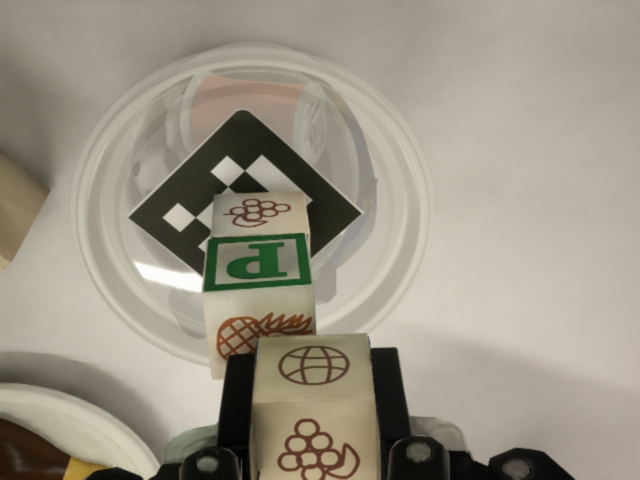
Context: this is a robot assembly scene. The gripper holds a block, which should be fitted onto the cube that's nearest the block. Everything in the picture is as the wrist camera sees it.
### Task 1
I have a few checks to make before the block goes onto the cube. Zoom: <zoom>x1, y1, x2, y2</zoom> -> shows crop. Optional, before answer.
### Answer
<zoom>40, 130, 390, 480</zoom>
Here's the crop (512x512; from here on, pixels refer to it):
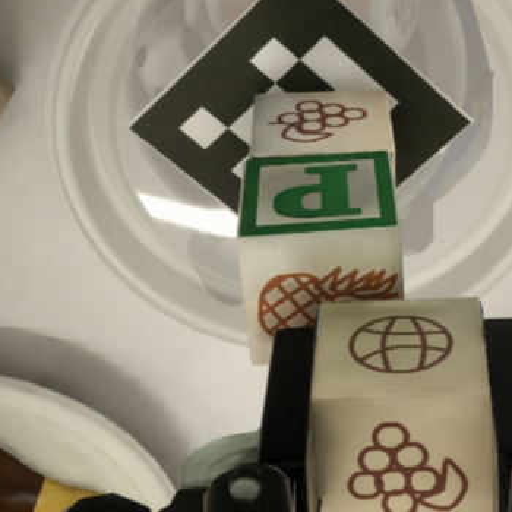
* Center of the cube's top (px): (324, 299)
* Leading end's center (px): (402, 366)
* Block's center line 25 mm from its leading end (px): (404, 453)
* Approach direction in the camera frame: [-0.08, -0.48, 0.87]
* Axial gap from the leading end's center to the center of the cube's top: 5.0 mm
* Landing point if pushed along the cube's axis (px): (400, 350)

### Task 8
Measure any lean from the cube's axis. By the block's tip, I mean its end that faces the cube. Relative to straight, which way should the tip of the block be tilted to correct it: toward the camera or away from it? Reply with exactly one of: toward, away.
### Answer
toward

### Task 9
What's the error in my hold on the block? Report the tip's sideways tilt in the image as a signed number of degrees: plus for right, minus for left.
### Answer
3°

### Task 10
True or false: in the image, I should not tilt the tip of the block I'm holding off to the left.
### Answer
False

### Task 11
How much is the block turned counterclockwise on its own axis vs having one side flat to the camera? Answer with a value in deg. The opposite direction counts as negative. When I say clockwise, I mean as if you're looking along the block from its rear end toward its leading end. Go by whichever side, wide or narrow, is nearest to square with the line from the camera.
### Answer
+1

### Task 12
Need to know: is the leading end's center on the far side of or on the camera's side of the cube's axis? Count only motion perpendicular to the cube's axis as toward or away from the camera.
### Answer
Far side
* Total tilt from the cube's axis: 6 degrees
